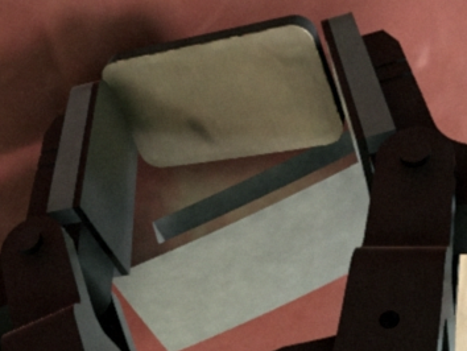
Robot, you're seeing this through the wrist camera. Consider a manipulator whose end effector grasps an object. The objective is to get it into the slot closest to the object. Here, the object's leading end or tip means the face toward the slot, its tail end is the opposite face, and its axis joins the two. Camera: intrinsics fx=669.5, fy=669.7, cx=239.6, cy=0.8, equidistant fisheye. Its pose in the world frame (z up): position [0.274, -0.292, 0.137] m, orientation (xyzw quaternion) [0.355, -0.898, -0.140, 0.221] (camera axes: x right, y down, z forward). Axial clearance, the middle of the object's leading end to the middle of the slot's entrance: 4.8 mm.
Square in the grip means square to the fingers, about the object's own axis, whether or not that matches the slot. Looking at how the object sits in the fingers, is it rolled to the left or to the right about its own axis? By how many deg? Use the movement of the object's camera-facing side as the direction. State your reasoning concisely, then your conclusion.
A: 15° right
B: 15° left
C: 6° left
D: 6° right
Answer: Across its leading end, its midline runs from (154, 162) to (343, 135)
Square in the fingers, that would run from (149, 177) to (343, 119)
So it's rolled about 15° to the left
Final answer: B
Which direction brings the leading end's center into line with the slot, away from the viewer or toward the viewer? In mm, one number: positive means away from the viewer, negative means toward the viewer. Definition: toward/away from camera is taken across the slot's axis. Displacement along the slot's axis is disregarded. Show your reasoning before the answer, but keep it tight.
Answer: Leading end at (244, 150), slot at (259, 185)
Gap along the axis ≈ 4.8 mm
Pushed straight in, it lands at (250, 165)
Its miss has a component of 22.4 px away from the viewer
Scale that way ≈ 3.1 px/mm
Offset = 22.4 / 3.1 = 7.2 mm
Final answer: -7.2
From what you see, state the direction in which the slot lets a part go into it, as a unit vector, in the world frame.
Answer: [-0.91, 0.41, 0.00]
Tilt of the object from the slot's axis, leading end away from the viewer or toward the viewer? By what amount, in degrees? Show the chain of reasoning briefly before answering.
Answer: Leading end at (244, 150)
20 mm back along its center line: (211, 75)
If it were straight, that would be at (214, 82)
The difference has a component of 8.7 px away from the viewer
At about 2.78 px/mm, that's 8.7 / 2.78 = 3.1 mm
Its tail end leans asin(3.1 / 20) = 9° that way, so its leading end points toward the viewer
Final answer: 9° toward
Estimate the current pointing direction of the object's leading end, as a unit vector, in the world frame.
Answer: [-0.89, 0.42, 0.16]
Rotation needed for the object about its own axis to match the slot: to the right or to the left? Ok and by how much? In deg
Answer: 29° right
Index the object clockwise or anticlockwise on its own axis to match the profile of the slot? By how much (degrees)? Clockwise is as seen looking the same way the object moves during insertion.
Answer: 29° anticlockwise
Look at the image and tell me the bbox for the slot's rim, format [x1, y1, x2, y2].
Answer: [152, 126, 368, 243]
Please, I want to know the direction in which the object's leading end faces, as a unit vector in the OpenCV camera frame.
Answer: [0.34, 0.88, 0.35]
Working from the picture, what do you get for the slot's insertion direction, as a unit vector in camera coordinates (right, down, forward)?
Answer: [0.30, 0.82, 0.49]
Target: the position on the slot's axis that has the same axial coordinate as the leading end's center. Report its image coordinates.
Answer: (253, 170)
